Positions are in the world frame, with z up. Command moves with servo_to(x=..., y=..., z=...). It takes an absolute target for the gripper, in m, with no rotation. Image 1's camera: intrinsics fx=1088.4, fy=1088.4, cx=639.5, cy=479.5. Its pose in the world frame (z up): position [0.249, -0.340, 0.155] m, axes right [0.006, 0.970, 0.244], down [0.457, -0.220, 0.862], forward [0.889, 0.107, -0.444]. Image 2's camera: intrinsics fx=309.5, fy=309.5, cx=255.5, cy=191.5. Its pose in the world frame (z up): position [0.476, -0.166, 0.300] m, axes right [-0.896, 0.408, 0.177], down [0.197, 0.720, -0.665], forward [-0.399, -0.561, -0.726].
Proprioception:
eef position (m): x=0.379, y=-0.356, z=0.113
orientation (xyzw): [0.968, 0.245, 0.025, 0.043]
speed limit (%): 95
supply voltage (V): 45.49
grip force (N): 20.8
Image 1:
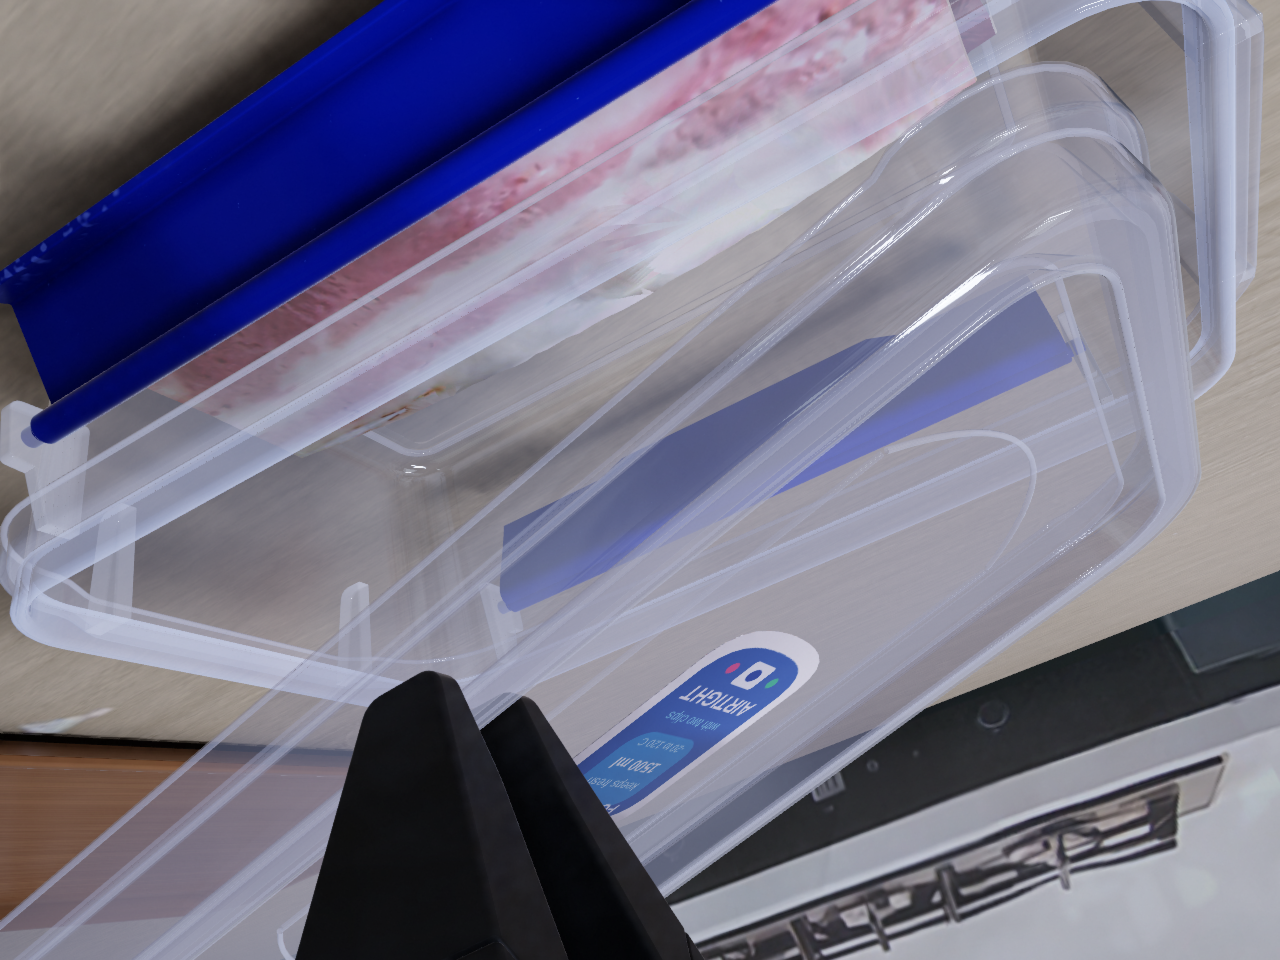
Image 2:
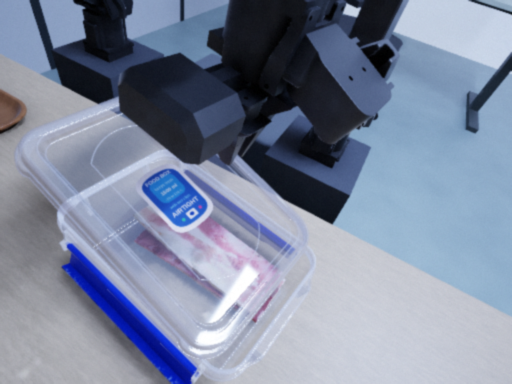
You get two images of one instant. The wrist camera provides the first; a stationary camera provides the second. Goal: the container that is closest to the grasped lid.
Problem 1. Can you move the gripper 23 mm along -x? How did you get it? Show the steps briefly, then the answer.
Now at x=0.379, y=-0.356, z=0.113
Move by x=-0.023, y=0.000, z=0.000
x: 0.379 - 0.023 = 0.356
y: -0.356 + 0.000 = -0.356
z: 0.113 + 0.000 = 0.113
So: servo_to(x=0.356, y=-0.356, z=0.113)
